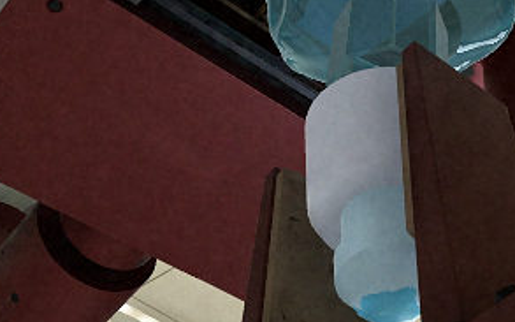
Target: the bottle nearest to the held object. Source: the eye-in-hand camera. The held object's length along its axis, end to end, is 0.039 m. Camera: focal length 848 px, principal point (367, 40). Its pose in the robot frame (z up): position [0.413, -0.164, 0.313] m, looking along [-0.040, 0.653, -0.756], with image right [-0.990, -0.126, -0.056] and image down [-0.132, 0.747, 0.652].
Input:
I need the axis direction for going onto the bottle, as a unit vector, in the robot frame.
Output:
[0.00, 0.00, -1.00]
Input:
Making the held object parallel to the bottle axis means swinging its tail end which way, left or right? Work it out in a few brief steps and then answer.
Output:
Leading end at (383, 126)
30 mm back along its center line: (398, 251)
If it were straight, that would be at (376, 254)
The difference has a component of 21.4 px right
At about 5.88 px/mm, that's 21.4 / 5.88 = 3.6 mm
Its tail end leans asin(3.6 / 30) = 7° that way, so its leading end points left
=> Left
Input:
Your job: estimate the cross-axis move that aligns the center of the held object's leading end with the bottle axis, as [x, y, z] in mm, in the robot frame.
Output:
[-0.6, 1.5, 0.0]
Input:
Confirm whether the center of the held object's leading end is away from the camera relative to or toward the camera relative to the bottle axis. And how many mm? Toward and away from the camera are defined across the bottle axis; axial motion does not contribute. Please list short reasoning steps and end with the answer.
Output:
Leading end at (383, 126), bottle at (387, 90)
Gap along the axis ≈ 11.8 mm
Pushed straight on, it lands at (386, 85)
Its miss has a component of 5.5 px toward the camera
Scale that way ≈ 3.46 px/mm
Offset = 5.5 / 3.46 = 1.6 mm
=> Toward, 1.6 mm
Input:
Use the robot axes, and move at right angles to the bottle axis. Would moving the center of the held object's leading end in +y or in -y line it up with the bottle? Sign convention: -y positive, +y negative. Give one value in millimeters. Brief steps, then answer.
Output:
Move right ≈ 0.4 mm, along [-0.99, -0.10, 0.00]
Move away from the camera ≈ 1.6 mm, along [-0.10, 0.99, 0.00]
y: 0.4 × -0.1 + 1.6 × 0.99 = 1.5 mm
=> -1.5
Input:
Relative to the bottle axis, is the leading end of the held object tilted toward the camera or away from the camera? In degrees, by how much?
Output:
Away, 2 degrees
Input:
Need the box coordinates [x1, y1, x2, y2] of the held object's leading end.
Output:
[305, 67, 461, 179]
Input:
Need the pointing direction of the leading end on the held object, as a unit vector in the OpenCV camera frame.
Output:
[-0.07, -0.63, 0.78]
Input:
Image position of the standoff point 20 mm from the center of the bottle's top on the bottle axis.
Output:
(383, 163)
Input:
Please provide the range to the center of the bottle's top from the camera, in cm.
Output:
17.7 cm
